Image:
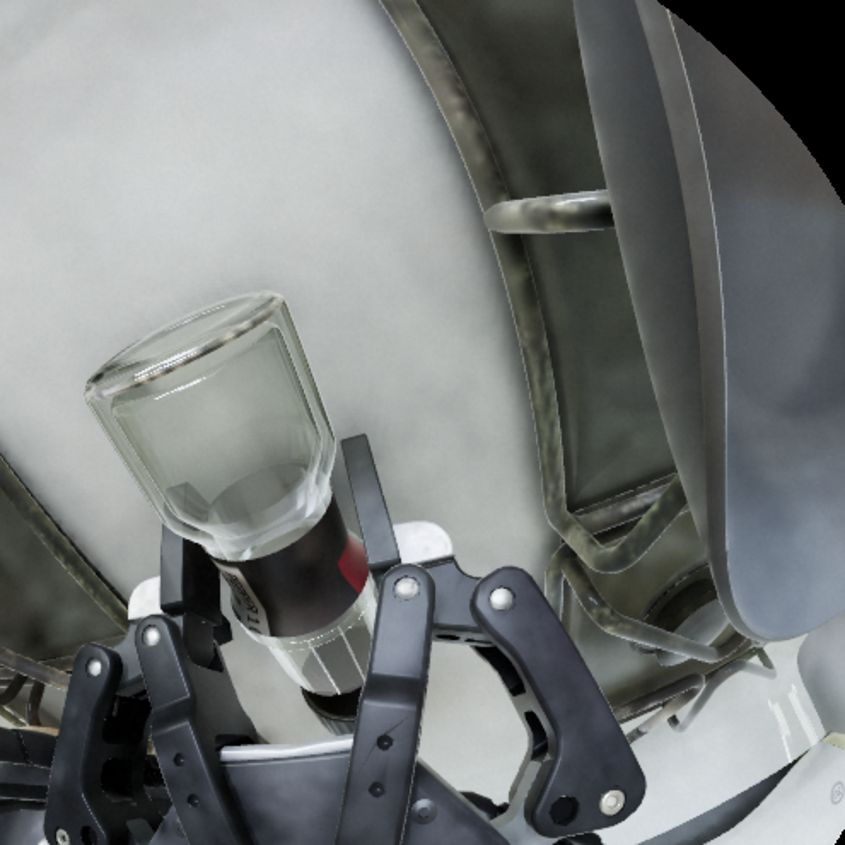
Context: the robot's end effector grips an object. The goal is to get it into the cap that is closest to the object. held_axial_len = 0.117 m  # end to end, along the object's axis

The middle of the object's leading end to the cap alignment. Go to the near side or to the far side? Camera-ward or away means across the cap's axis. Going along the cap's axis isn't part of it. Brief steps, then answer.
Leading end at (336, 650), cap at (353, 669)
Gap along the axis ≈ 12.9 mm
Pushed straight in, it lands at (345, 668)
Its miss has a component of 4.3 px to the far side
Scale that way ≈ 2.12 px/mm
Offset = 4.3 / 2.12 = 2.0 mm
So: Near side

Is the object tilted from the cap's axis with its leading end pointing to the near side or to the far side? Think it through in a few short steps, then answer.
If it were straight, the object would be seen about 38° from end-on
It's seen about 35° from end-on
Its back end leans 38 - 35 = 3° to the near side, so its leading end points to the far side
So: Far side

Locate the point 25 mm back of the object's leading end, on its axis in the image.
(315, 610)

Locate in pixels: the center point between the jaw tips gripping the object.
(271, 473)

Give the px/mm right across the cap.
2.7

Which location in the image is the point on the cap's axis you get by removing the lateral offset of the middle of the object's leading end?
(344, 651)
